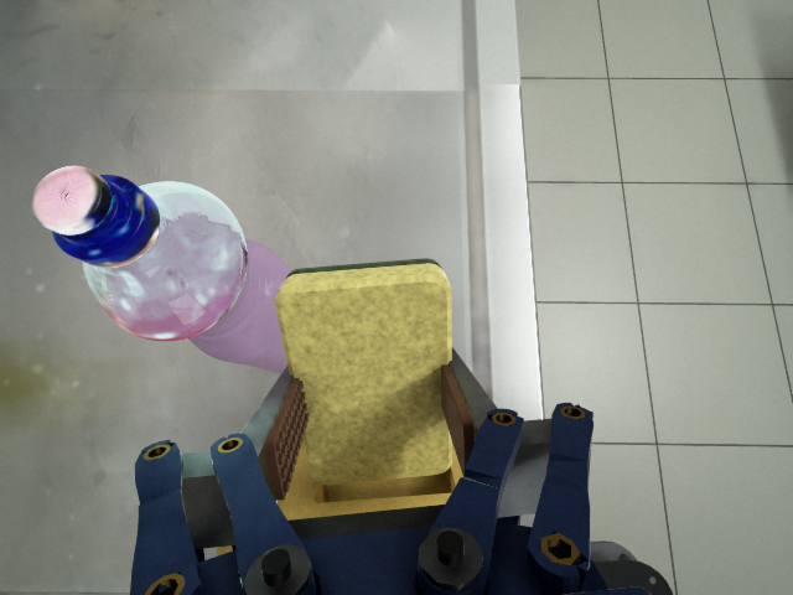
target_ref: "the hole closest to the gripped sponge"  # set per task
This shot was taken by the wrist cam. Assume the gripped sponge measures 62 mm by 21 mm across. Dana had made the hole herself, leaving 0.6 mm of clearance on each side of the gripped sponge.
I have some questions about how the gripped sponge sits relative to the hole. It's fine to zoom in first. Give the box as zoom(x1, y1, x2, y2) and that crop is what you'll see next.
zoom(130, 180, 520, 570)
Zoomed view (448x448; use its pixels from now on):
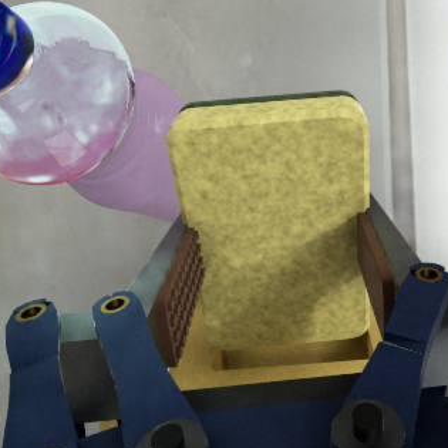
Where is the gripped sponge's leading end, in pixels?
x=290, y=326
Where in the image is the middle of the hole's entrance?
x=293, y=345
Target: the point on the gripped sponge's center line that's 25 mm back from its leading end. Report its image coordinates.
x=285, y=278
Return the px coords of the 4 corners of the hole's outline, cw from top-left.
x=219, y=333, x=366, y=322, x=375, y=358, x=210, y=371
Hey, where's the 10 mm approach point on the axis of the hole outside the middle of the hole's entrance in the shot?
x=291, y=323
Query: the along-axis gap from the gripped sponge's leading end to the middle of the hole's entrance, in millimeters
7
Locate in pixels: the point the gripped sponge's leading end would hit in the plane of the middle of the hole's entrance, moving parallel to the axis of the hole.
x=291, y=342
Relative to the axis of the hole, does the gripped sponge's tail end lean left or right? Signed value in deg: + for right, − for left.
-1
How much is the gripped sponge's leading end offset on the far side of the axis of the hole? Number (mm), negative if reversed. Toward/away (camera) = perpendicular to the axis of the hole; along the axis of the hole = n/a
2
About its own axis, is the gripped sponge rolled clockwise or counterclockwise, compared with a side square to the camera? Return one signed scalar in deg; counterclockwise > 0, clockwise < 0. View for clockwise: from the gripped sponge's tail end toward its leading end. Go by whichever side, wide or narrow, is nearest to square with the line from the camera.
-3
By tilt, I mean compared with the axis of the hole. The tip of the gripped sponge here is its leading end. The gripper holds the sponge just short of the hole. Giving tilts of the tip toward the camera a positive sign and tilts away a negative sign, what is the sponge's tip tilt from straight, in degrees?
-12°
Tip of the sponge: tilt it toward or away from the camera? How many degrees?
Toward, 12°
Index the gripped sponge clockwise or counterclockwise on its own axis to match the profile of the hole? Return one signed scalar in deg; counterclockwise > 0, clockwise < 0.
-1
